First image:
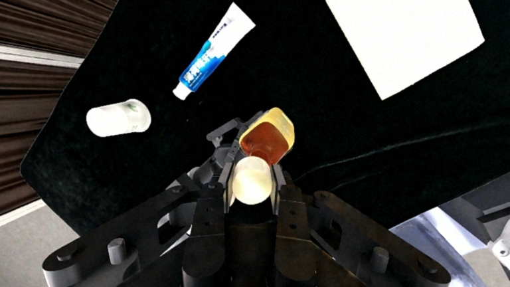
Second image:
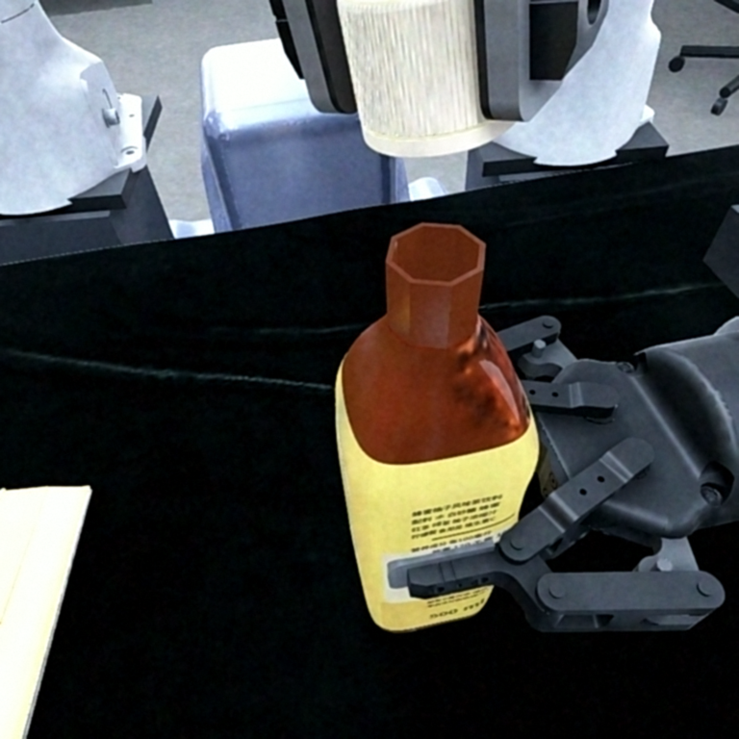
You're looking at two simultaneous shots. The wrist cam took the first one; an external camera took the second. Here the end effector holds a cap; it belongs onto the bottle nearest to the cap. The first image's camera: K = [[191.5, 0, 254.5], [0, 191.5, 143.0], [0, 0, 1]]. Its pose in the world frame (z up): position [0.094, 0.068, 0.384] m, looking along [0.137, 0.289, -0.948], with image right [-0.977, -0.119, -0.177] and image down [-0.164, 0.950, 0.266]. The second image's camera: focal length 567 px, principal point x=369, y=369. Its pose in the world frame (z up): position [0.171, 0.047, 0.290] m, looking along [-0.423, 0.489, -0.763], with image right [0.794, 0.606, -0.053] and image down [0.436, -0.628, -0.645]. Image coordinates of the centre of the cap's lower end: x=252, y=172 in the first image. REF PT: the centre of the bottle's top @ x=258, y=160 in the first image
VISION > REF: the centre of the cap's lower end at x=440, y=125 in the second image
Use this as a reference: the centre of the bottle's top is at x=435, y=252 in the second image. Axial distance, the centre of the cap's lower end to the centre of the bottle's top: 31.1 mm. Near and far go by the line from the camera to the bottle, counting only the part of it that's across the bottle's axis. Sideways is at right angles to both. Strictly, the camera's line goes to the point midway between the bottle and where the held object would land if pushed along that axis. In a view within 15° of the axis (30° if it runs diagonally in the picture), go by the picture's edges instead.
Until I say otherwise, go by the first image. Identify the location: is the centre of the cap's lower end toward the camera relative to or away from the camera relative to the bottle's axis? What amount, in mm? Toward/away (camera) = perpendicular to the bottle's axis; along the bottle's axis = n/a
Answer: 0 mm

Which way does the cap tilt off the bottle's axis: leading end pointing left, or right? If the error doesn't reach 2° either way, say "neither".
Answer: left
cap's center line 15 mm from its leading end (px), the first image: x=252, y=181
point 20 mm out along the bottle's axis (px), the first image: x=255, y=168
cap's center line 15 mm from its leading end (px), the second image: x=431, y=40
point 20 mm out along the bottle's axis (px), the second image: x=439, y=176
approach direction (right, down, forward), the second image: [0.05, 0.64, 0.76]
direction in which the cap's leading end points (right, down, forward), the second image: [0.20, 0.70, 0.69]
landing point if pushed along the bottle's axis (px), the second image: x=435, y=252
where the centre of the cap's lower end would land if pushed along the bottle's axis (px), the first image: x=258, y=160

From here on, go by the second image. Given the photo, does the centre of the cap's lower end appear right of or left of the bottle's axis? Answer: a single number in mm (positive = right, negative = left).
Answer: 0
